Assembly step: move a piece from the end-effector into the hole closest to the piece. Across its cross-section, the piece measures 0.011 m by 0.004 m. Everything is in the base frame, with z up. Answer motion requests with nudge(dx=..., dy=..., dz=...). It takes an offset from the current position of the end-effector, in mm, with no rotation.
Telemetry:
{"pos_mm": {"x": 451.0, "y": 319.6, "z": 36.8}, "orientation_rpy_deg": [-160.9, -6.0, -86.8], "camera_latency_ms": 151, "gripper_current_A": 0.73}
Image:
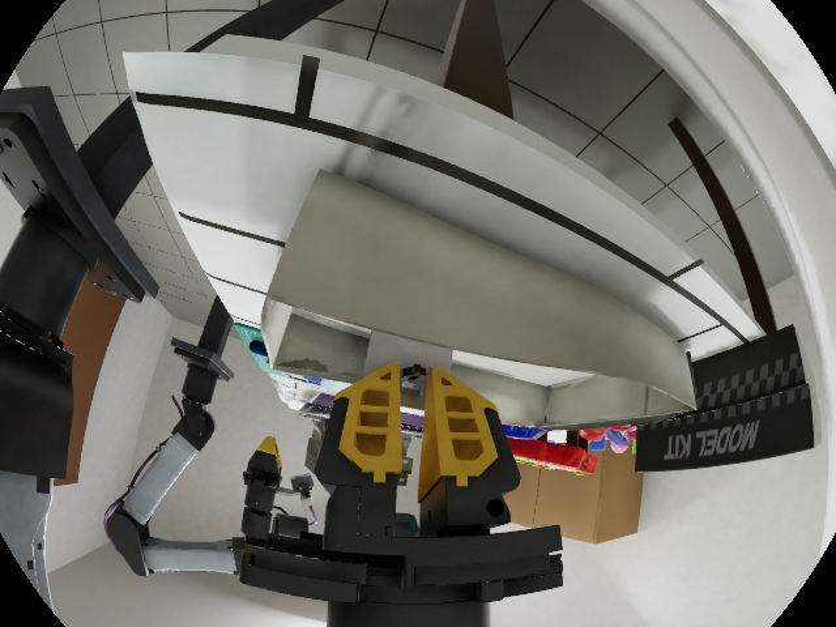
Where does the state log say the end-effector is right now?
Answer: {"x": 451.0, "y": 319.6, "z": 36.8}
